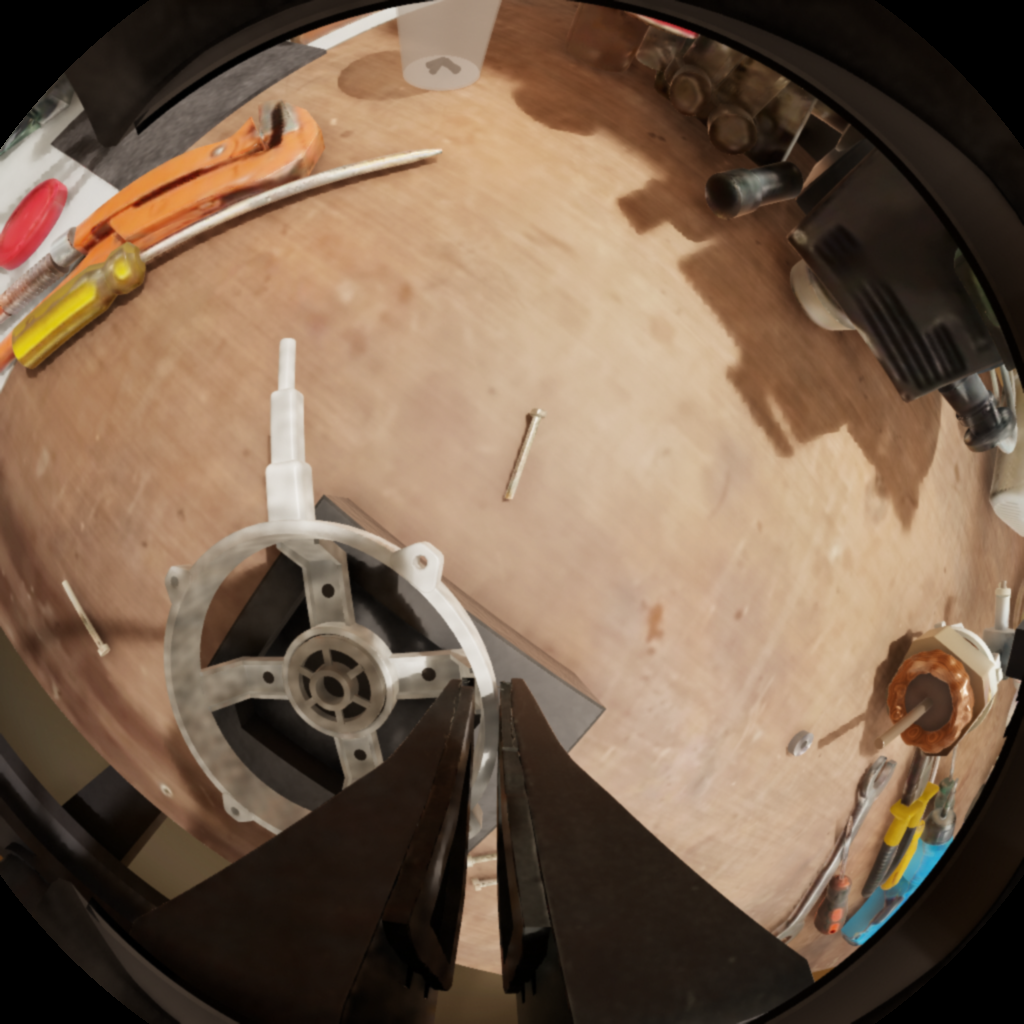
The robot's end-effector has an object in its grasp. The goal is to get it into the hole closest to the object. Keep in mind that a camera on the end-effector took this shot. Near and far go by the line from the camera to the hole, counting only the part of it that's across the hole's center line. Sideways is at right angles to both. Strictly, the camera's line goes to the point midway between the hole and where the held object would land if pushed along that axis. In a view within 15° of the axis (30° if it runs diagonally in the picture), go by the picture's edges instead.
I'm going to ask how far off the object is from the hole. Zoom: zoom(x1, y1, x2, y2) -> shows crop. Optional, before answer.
zoom(80, 350, 710, 980)
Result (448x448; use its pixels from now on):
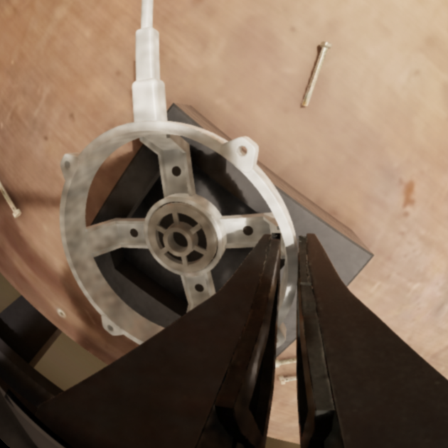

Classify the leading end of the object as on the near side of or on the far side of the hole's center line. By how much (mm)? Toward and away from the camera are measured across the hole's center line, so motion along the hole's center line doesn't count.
Near side, 13.3 mm

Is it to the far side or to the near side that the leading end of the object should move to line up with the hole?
Far side

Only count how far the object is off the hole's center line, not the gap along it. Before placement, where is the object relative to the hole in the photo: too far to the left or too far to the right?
It's too far to the left.

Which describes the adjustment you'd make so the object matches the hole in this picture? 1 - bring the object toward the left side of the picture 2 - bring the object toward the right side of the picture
2
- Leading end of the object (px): (188, 231)
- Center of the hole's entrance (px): (194, 255)
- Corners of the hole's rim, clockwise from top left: (175, 148), (302, 244), (217, 337), (101, 257)
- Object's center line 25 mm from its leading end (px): (164, 254)
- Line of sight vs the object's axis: 29°
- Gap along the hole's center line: 7.6 mm
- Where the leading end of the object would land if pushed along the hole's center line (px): (192, 224)
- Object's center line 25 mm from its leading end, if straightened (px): (174, 257)
